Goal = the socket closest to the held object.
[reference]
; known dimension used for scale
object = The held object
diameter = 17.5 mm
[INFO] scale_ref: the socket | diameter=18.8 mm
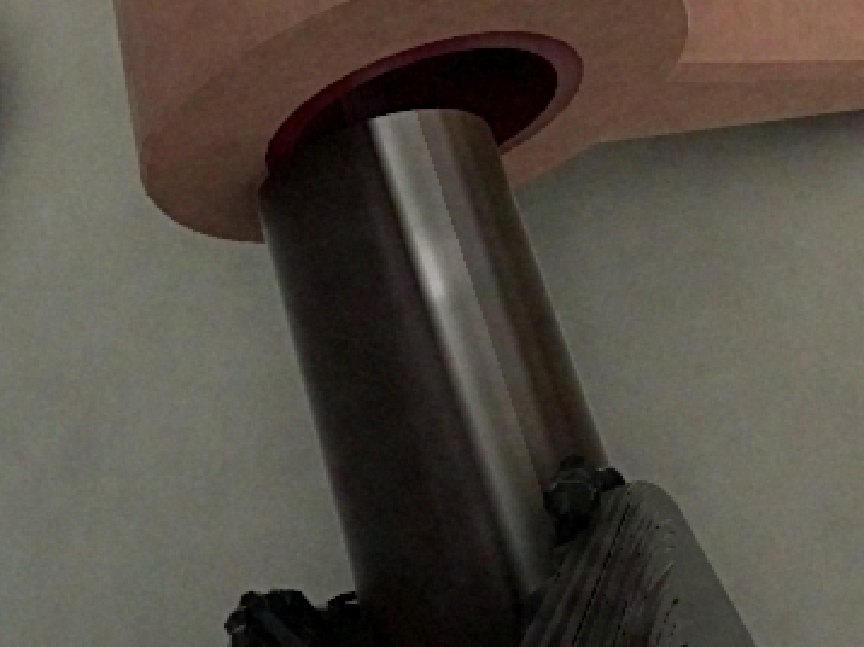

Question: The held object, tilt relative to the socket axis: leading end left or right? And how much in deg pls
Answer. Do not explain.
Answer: left, 1 deg
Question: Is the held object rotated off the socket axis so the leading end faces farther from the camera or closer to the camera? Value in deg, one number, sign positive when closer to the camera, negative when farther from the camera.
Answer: 0
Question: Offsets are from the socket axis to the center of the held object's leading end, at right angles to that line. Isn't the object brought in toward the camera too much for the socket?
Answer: No
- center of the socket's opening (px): [428, 122]
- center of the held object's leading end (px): [376, 172]
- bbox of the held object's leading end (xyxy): [256, 108, 490, 227]
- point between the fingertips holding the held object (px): [535, 638]
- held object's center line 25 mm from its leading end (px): [496, 562]
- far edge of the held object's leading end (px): [391, 212]
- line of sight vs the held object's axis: 68 deg
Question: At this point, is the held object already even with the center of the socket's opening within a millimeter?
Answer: yes
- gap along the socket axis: 0.3 mm
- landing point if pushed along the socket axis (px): [375, 168]
